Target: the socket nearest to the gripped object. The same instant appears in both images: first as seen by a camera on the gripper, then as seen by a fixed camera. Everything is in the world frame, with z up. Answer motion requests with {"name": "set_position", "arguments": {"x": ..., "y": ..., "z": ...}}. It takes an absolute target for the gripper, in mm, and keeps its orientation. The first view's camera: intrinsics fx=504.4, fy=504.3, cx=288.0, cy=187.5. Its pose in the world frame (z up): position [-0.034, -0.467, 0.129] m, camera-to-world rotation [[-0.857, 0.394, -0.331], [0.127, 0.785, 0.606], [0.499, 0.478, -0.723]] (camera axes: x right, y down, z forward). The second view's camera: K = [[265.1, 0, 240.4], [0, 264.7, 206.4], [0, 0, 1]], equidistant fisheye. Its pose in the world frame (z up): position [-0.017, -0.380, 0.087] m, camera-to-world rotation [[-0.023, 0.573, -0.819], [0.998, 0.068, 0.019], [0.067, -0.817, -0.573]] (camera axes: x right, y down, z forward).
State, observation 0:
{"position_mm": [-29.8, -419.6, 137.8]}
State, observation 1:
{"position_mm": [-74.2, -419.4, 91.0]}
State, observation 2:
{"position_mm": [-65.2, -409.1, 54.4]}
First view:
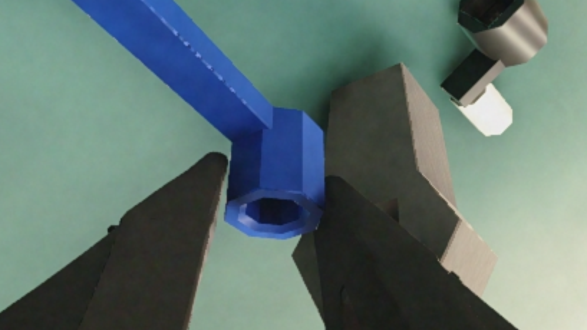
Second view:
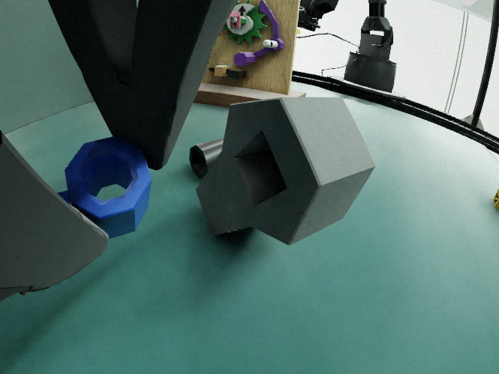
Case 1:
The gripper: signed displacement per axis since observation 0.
[-35.4, 10.5, -83.4]

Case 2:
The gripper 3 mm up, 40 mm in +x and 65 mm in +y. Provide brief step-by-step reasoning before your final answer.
Now at [-65.2, -409.1, 54.4]
Move by [40.0, 65.0, 3.0]
x: -65.2 + 40.0 = -25.2
y: -409.1 + 65.0 = -344.1
z: 54.4 + 3.0 = 57.4
Answer: {"name": "set_position", "arguments": {"x": -25.2, "y": -344.1, "z": 57.4}}

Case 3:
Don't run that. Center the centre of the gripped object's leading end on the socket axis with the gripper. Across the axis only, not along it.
{"name": "set_position", "arguments": {"x": -65.0, "y": -408.9, "z": 49.1}}
